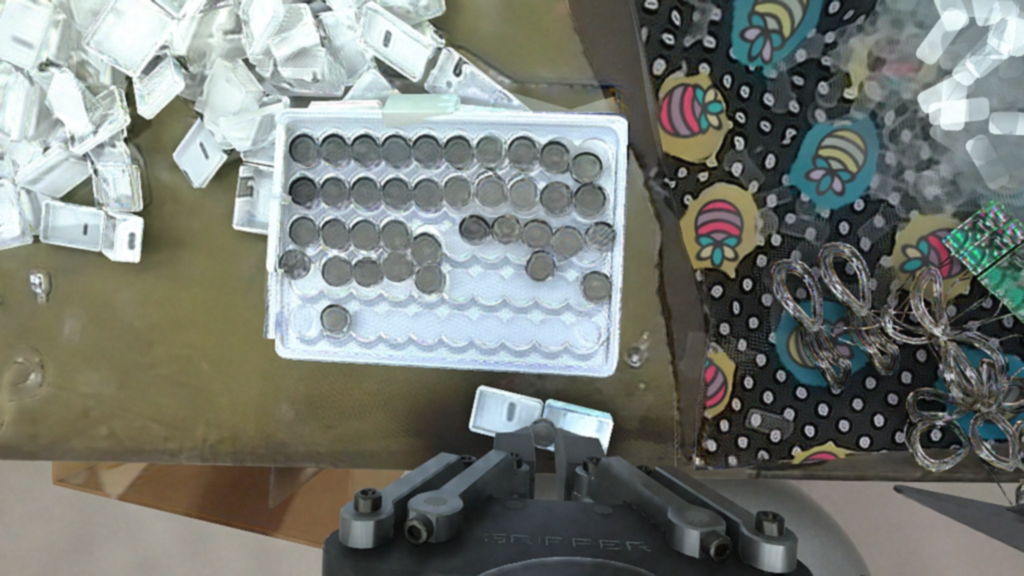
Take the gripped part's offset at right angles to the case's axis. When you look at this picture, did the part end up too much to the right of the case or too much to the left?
left
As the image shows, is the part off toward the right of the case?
No
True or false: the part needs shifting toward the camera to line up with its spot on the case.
False
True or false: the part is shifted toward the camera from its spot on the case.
True
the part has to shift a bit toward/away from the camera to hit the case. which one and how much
away, 0.9 mm
